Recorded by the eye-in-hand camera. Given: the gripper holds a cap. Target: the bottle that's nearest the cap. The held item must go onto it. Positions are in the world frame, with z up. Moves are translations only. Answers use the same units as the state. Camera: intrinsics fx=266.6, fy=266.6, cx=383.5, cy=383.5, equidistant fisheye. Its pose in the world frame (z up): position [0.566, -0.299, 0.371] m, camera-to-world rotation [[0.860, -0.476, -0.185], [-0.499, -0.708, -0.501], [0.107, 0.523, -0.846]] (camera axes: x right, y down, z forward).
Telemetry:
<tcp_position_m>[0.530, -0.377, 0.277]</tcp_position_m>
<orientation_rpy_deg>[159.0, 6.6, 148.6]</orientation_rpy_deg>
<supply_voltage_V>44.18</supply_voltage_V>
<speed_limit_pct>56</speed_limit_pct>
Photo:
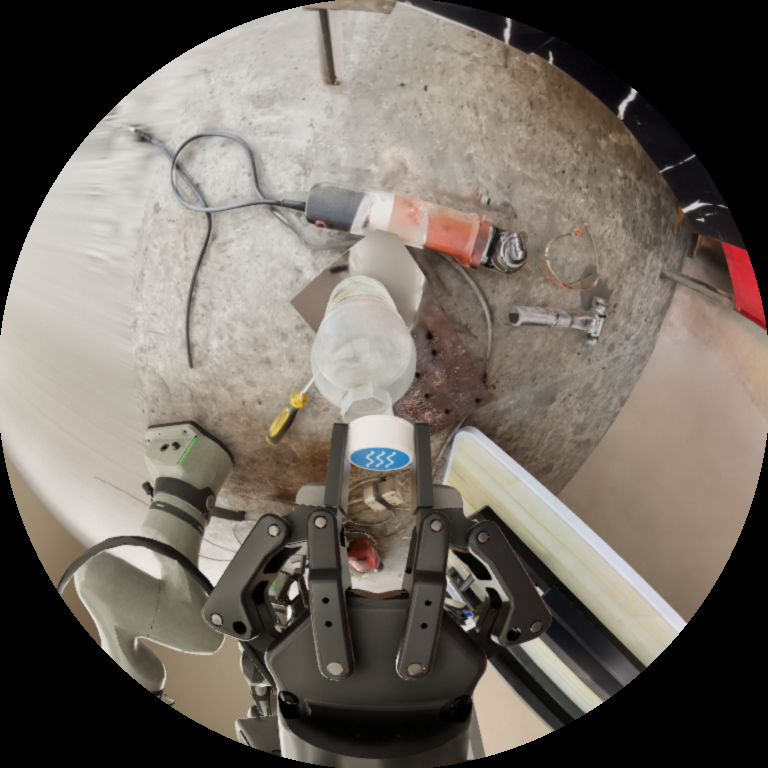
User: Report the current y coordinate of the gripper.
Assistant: -0.377 m
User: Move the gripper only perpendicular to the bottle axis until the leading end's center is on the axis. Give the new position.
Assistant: [0.527, -0.370, 0.277]
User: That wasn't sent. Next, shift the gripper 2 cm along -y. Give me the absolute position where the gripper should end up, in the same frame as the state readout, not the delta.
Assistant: [0.530, -0.397, 0.277]
